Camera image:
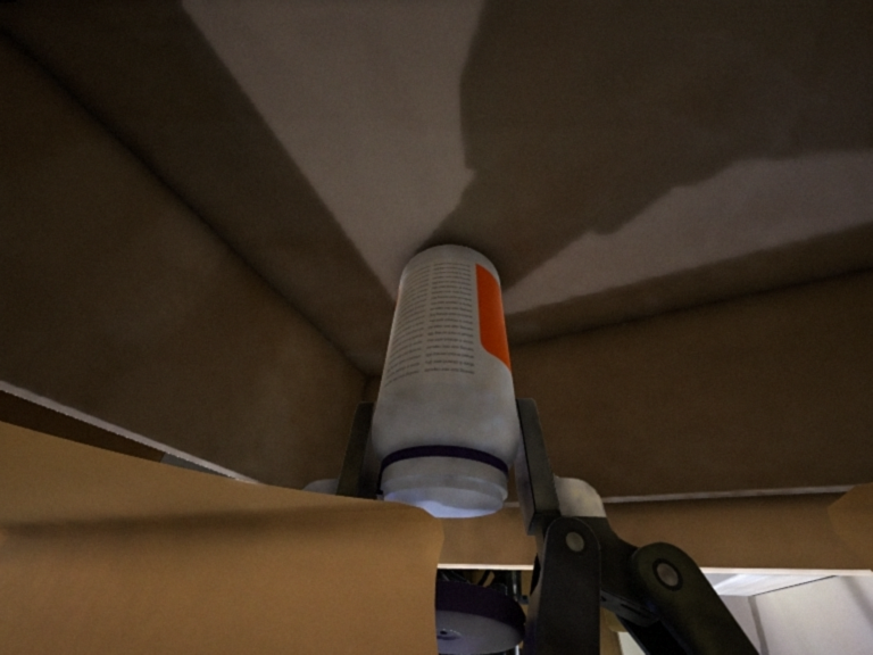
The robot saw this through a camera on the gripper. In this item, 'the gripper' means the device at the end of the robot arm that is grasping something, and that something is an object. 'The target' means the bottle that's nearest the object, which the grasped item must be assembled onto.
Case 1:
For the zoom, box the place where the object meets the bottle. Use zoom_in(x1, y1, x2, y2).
zoom_in(320, 415, 560, 655)
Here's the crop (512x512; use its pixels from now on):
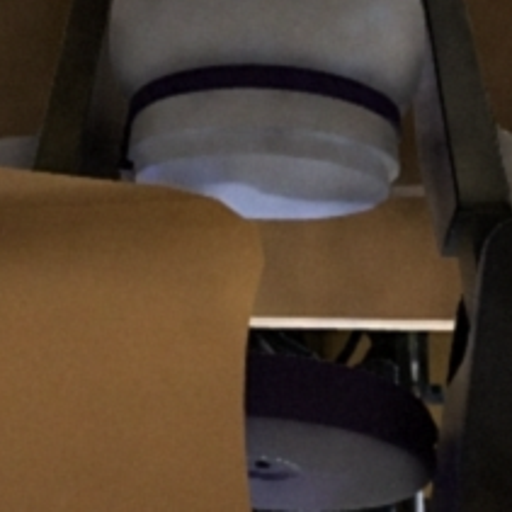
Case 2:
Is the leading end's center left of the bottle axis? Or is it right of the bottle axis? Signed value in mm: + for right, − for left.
1
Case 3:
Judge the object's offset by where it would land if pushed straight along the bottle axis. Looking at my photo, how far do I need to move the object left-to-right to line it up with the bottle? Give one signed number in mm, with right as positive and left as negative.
-1 mm
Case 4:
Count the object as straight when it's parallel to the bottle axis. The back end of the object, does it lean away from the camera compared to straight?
No
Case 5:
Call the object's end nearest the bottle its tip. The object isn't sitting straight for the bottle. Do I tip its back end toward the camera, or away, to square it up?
Away
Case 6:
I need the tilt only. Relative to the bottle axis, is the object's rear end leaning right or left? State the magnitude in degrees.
0°
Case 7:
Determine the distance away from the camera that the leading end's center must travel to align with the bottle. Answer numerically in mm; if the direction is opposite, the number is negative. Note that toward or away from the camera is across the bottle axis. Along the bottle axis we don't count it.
-3
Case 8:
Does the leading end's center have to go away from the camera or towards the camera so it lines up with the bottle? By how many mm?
Towards, 3 mm
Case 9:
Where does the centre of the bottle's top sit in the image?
(261, 192)
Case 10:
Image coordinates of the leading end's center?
(261, 413)
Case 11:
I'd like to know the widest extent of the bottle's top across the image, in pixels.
255 px
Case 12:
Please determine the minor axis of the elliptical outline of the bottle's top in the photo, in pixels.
66 px
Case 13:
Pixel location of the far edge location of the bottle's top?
(261, 220)
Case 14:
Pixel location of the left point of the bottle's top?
(134, 185)
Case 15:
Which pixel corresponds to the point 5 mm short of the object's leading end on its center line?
(259, 471)
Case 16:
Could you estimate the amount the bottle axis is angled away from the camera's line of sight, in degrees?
77°
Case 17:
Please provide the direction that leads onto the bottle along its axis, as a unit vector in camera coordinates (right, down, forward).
[0.05, -0.74, 0.67]
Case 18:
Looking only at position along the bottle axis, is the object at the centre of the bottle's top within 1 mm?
No
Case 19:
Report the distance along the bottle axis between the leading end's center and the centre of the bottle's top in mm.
23 mm
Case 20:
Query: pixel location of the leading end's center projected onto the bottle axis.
(253, 412)
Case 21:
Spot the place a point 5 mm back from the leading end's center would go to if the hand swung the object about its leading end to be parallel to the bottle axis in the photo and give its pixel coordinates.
(259, 472)
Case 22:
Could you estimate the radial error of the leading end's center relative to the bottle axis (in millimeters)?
3 mm
